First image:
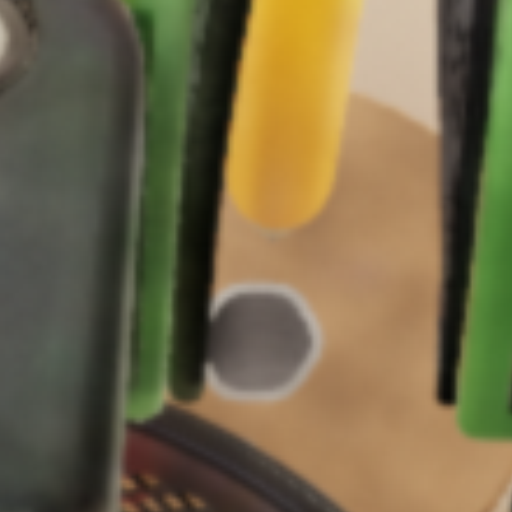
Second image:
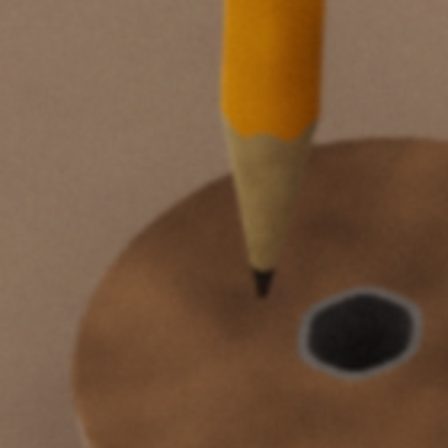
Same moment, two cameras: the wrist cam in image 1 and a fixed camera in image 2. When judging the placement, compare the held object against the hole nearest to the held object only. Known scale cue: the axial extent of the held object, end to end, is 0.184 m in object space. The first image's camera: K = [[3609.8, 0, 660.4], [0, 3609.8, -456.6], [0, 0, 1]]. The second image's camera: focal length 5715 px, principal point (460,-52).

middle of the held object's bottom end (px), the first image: (273,237)
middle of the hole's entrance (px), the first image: (257,341)
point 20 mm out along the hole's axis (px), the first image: (249,238)
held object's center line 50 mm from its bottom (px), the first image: (293,54)
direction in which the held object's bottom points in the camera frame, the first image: [-0.12, 0.40, 0.91]
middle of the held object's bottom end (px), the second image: (262,296)
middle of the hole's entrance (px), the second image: (360,332)
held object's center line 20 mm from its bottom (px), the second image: (271,88)
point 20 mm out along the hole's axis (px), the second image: (326,133)
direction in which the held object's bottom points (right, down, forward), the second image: [-0.05, 0.78, 0.62]
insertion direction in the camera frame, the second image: [0.11, 0.75, 0.65]
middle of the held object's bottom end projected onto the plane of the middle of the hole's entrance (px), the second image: (267,326)
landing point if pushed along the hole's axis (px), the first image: (274,252)
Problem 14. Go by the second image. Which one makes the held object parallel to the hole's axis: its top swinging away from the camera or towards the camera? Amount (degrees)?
towards, 1.0 degrees
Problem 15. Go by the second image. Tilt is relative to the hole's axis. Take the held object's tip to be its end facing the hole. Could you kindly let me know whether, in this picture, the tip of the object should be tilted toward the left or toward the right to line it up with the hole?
The tip should be tilted toward the right.
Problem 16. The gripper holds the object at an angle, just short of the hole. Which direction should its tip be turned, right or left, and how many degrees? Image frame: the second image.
Right, 9.7 degrees
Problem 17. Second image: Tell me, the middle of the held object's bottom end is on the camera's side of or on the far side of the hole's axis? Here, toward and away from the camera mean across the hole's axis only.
far side
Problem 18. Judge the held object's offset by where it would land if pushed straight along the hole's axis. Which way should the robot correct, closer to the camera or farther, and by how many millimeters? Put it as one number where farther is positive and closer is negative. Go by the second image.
-2.4 mm
